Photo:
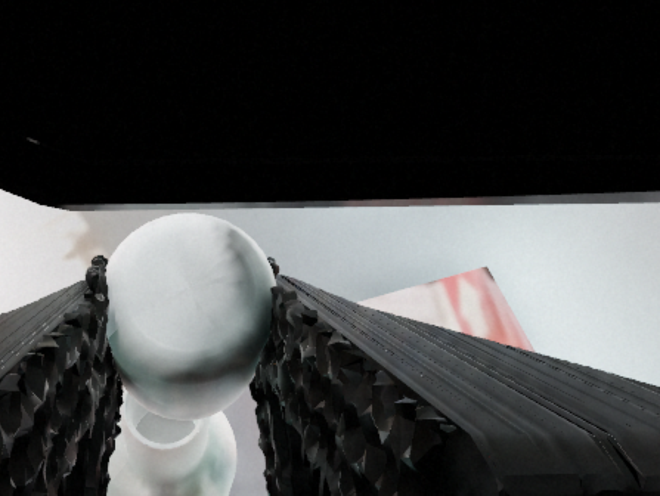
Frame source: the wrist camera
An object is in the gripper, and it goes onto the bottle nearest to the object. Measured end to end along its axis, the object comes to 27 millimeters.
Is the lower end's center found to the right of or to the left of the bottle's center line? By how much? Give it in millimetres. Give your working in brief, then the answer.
Lower end at (186, 343), bottle at (165, 405)
Gap along the axis ≈ 39.1 mm
Pushed straight on, it lands at (182, 415)
Its miss has a component of 16.7 px right
Scale that way ≈ 4.93 px/mm
Offset = 16.7 / 4.93 = 3.4 mm
Final answer: 3.4 mm right

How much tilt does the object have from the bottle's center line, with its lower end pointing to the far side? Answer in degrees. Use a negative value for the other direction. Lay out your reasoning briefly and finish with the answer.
Lower end at (186, 343)
20 mm back along its center line: (188, 304)
If it were straight, that would be at (190, 289)
The difference has a component of 14.8 px to the near side
At about 6.73 px/mm, that's 14.8 / 6.73 = 2.2 mm
Its back end leans asin(2.2 / 20) = 6° that way, so its lower end points to the far side
Final answer: 6

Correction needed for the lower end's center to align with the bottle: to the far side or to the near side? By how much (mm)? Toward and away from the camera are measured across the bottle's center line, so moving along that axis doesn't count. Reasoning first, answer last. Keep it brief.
Lower end at (186, 343), bottle at (165, 405)
Gap along the axis ≈ 39.1 mm
Pushed straight on, it lands at (182, 415)
Its miss has a component of 9.9 px to the near side
Scale that way ≈ 5.02 px/mm
Offset = 9.9 / 5.02 = 2.0 mm
Final answer: 2.0 mm to the far side

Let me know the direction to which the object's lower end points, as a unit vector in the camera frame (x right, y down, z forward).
[-0.07, 0.50, 0.86]

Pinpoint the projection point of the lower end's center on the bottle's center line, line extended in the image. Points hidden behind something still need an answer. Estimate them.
(165, 331)

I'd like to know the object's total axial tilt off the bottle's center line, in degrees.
6
